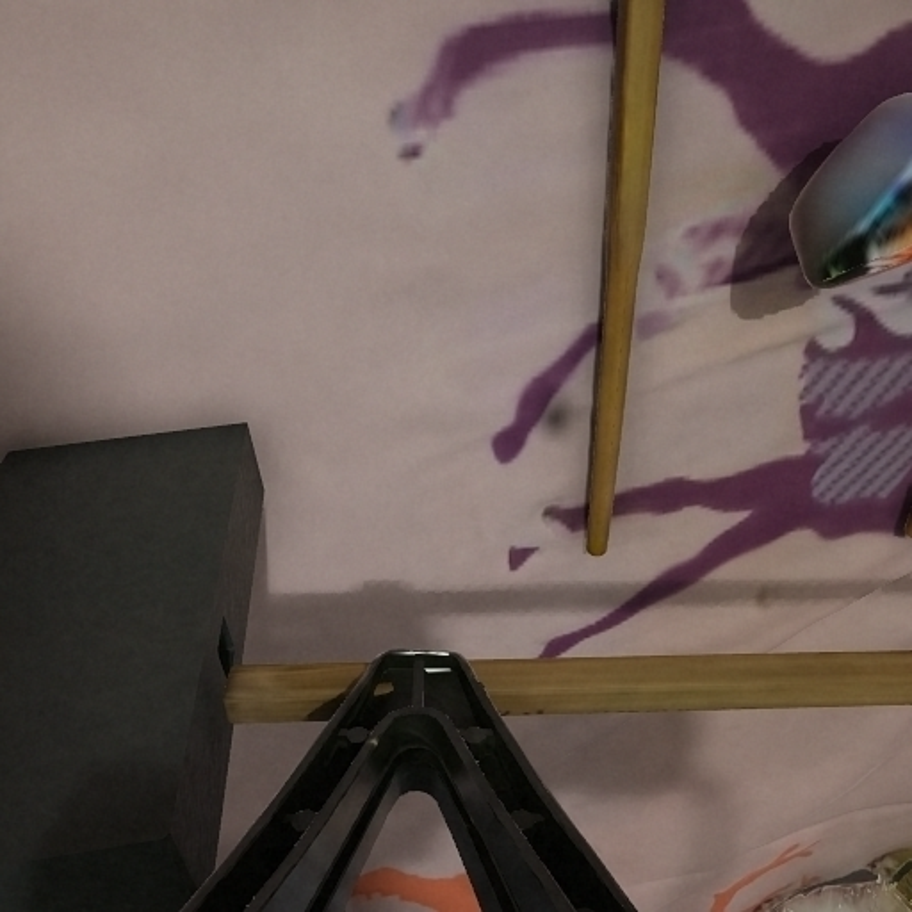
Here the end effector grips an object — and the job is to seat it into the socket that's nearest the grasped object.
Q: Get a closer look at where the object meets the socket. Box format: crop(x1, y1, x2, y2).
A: crop(80, 520, 400, 840)
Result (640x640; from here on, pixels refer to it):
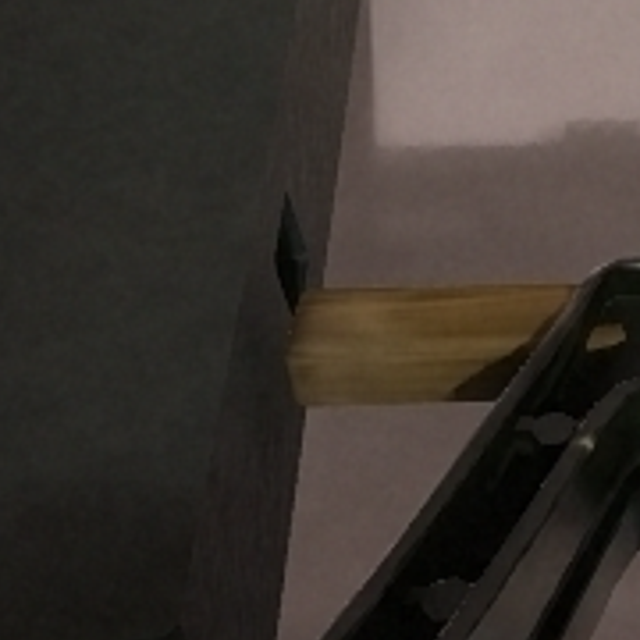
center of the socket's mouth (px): (292, 260)
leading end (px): (295, 347)
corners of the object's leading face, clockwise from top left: (298, 284), (309, 342), (292, 412), (280, 354)
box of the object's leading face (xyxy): [280, 284, 309, 412]
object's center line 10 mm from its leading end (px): (429, 344)
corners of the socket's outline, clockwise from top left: (286, 187), (309, 257), (298, 334), (273, 262)
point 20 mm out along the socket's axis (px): (533, 224)
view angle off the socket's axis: 76°
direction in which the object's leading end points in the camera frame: [-1.00, 0.00, -0.06]
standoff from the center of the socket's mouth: 2.2 mm
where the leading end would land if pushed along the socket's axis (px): (266, 352)
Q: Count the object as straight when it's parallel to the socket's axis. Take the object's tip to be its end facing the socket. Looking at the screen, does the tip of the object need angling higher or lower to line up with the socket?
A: Lower
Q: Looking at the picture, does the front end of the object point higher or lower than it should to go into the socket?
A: higher
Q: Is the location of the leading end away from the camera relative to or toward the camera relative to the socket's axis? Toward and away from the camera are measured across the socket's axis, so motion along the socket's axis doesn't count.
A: toward
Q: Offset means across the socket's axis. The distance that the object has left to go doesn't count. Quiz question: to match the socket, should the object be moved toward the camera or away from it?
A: Away from it
